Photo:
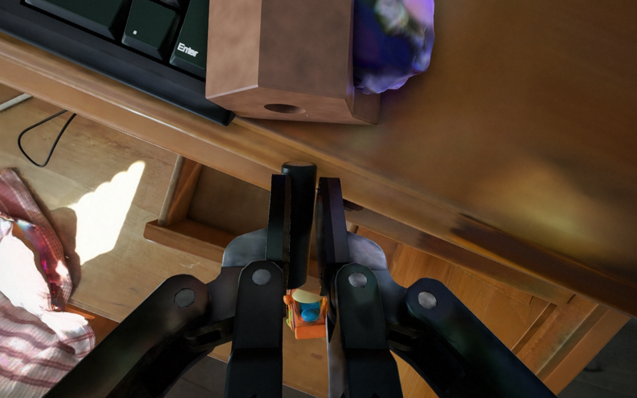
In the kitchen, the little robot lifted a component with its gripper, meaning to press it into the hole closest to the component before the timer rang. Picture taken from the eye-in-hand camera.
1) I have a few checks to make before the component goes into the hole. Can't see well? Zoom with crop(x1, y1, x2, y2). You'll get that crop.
crop(100, 20, 390, 310)
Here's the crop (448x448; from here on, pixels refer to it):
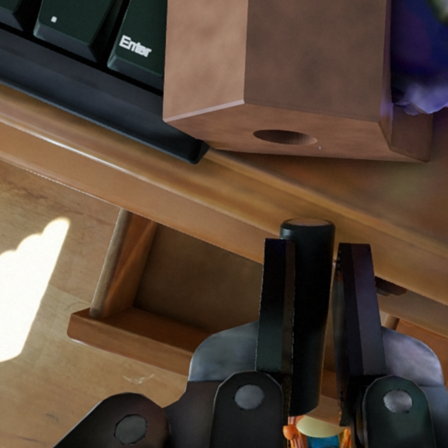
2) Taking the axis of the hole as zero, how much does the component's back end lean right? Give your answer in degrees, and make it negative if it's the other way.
0
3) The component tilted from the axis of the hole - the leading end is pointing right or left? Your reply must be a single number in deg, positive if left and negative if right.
0
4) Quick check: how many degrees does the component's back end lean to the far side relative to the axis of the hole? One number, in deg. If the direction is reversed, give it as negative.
+14
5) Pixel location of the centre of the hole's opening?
(285, 137)
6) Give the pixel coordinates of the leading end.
(308, 221)
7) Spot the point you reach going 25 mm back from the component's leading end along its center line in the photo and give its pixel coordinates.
(303, 318)
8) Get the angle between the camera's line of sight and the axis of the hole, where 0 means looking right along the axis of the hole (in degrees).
77
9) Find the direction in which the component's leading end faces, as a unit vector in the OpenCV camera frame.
[0.06, -0.96, -0.26]
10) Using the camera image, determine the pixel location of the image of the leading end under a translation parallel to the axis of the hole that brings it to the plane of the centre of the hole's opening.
(312, 141)
